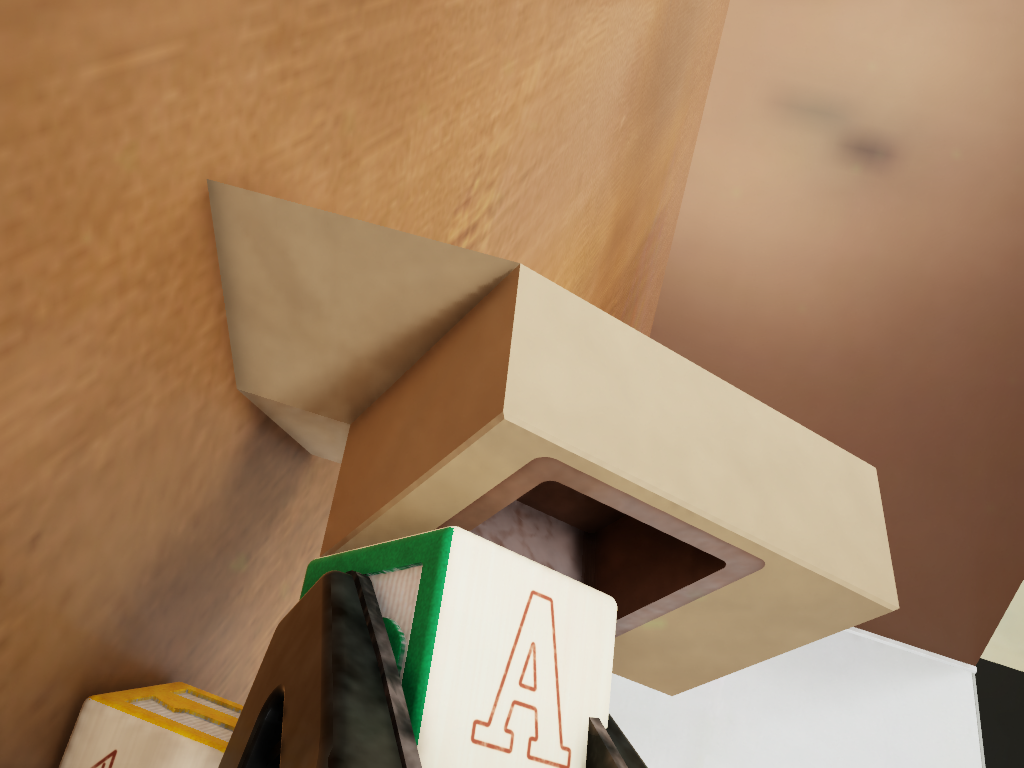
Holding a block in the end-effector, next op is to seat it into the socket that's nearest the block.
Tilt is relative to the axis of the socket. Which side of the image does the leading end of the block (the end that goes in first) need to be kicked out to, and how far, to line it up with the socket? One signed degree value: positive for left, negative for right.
2.1°
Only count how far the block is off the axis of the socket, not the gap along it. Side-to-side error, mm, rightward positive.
-14.6 mm
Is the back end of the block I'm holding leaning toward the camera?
No.
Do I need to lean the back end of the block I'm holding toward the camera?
Yes.
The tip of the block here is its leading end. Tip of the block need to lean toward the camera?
No
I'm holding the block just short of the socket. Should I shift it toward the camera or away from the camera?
I should shift it away from the camera.
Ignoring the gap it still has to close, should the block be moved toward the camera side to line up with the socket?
No
